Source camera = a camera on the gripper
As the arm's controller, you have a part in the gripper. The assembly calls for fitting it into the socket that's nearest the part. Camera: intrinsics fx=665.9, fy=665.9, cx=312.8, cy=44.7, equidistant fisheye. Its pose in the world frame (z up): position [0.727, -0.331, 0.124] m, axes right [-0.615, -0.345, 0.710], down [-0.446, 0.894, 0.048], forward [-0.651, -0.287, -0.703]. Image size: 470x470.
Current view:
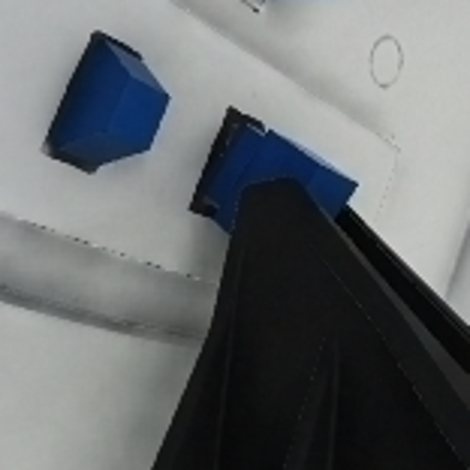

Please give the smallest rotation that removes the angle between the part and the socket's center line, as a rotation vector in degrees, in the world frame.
[16, 2, 0]

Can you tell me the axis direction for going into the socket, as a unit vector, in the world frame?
[0.00, 0.00, -1.00]

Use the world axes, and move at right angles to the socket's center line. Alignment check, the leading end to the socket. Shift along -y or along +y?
+y

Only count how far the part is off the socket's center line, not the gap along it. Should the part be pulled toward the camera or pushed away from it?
pushed
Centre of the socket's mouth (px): (234, 169)
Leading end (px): (234, 161)
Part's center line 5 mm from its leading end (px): (247, 171)
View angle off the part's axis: 43°
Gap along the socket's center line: 3 mm
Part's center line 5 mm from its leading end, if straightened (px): (249, 165)
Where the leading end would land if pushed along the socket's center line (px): (226, 159)
